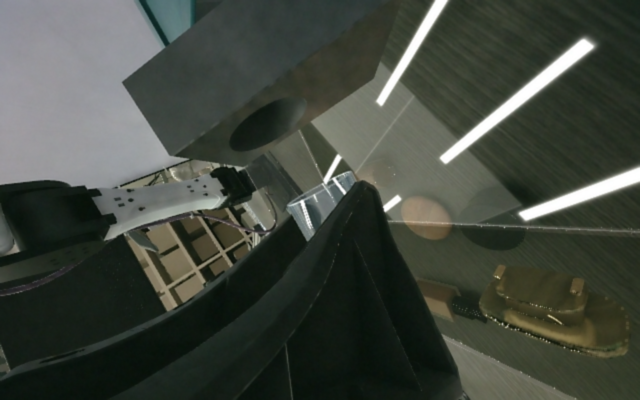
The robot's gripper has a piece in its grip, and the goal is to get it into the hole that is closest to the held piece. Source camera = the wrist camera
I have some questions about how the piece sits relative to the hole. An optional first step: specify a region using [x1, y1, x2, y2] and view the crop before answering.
[190, 30, 400, 240]
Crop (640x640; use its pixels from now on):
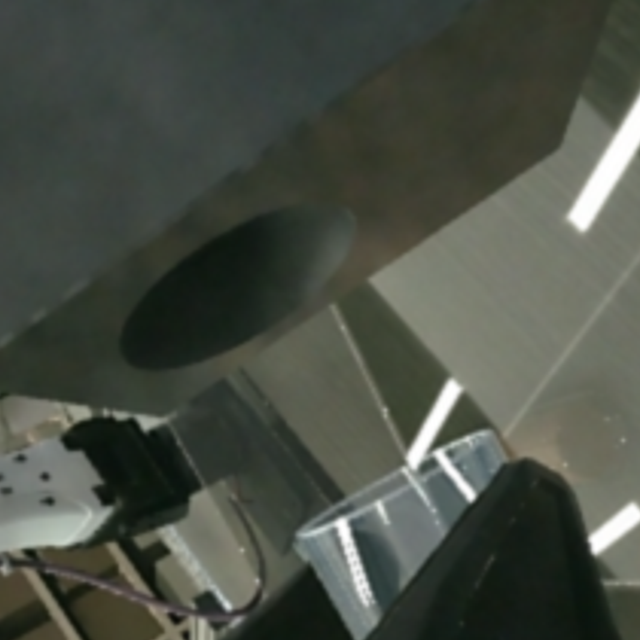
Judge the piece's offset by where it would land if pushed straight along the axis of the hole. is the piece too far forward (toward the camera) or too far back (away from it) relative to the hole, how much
too far back, 10.2 mm
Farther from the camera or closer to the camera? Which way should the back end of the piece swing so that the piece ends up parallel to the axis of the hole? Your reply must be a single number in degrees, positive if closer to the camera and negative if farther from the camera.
6
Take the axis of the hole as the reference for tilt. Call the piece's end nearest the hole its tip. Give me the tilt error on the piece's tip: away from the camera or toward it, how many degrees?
Toward the camera, 6°
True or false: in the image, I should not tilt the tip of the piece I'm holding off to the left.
False
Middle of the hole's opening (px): (243, 294)
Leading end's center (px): (392, 480)
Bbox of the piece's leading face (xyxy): [295, 428, 492, 535]
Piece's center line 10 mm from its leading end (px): (419, 530)
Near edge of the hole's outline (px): (206, 243)
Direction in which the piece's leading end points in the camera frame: [-0.47, -0.87, -0.13]
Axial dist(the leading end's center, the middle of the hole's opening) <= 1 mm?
No
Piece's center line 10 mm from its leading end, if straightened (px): (423, 529)
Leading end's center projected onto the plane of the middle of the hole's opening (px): (278, 299)
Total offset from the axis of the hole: 11.1 mm
